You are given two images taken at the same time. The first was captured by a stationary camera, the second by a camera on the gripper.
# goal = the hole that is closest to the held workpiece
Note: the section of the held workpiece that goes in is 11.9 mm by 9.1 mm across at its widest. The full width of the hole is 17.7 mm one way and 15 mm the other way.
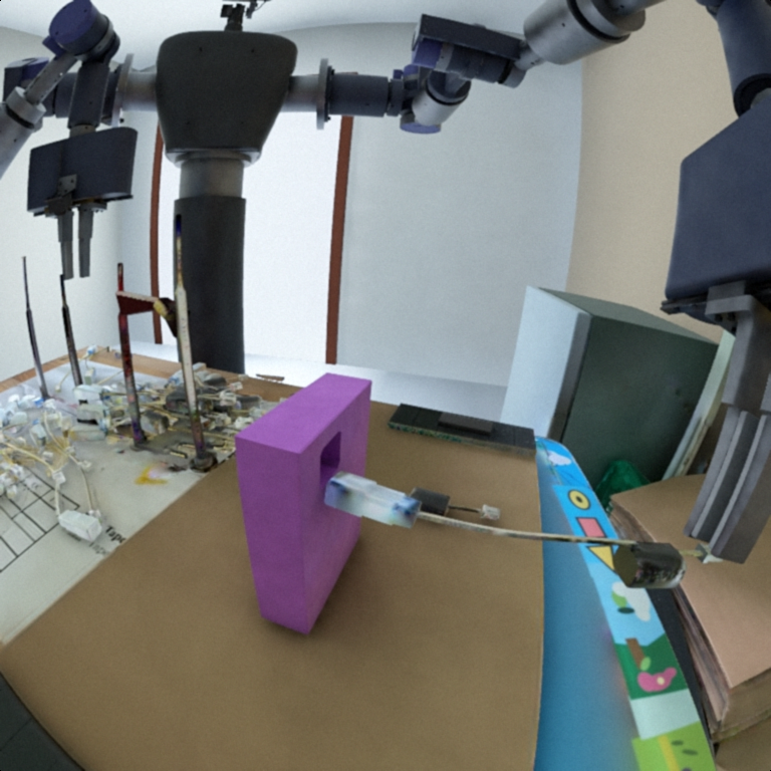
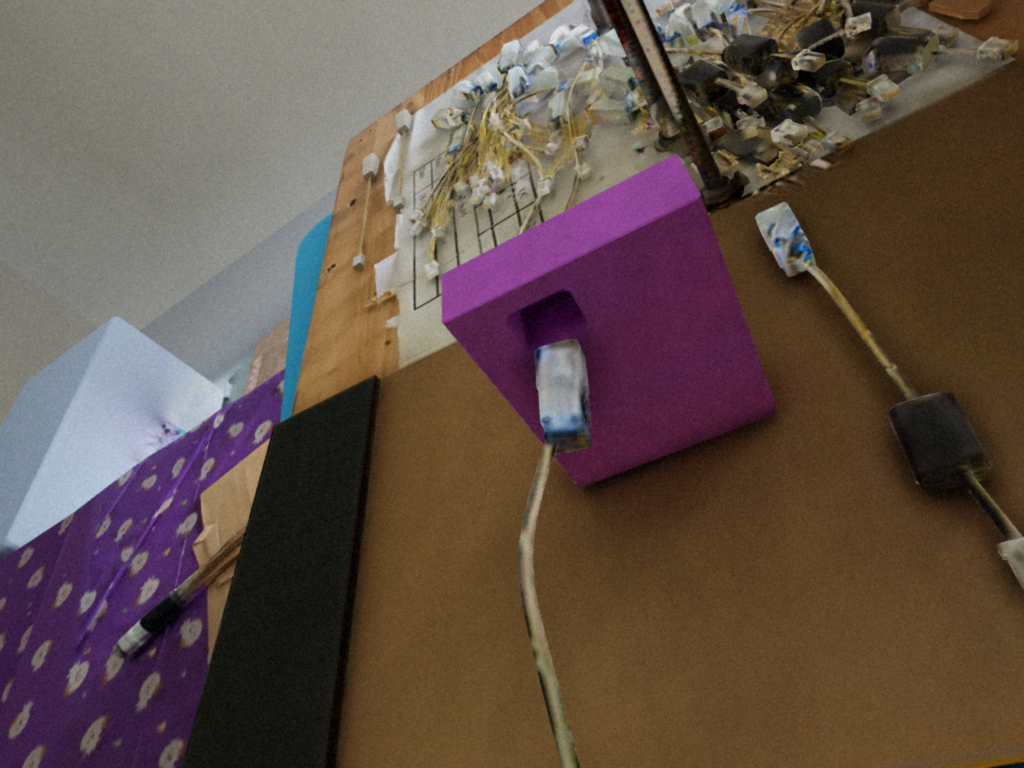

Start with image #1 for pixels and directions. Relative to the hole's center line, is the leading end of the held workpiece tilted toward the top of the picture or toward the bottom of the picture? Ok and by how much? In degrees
up, 3.8°
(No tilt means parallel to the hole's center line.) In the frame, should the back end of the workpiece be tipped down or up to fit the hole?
up
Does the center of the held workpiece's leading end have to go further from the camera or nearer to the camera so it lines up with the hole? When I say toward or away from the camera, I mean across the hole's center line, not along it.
nearer
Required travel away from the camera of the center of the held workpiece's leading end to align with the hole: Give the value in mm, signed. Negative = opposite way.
-4.3
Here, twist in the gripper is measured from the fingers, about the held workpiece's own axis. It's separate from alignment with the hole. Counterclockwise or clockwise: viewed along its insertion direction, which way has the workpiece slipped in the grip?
It has slipped counterclockwise in the grip.
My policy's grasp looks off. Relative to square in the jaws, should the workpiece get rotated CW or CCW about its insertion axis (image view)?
CW
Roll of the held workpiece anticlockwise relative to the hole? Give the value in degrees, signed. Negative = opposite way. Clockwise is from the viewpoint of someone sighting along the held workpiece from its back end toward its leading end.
-7.2
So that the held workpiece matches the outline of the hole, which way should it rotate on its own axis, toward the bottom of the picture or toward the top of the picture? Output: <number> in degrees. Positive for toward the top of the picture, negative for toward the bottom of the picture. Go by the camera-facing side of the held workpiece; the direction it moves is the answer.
-7.2
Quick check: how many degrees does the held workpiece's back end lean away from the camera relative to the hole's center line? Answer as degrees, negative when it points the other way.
-1.9
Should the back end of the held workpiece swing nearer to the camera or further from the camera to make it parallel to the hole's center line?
further
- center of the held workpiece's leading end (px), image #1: [332, 486]
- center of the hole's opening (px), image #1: [330, 459]
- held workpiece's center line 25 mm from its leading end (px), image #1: [404, 509]
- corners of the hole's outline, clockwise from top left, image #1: [341, 427], [339, 465], [319, 492], [320, 451]
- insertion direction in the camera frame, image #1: [-0.96, -0.17, 0.21]
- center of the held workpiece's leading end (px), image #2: [559, 352]
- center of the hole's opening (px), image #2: [547, 322]
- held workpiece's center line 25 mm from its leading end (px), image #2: [569, 428]
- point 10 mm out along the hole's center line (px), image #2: [552, 349]
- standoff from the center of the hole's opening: 1.3 mm
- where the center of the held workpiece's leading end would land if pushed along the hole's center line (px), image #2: [558, 348]
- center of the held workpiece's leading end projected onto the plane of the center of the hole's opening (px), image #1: [328, 485]
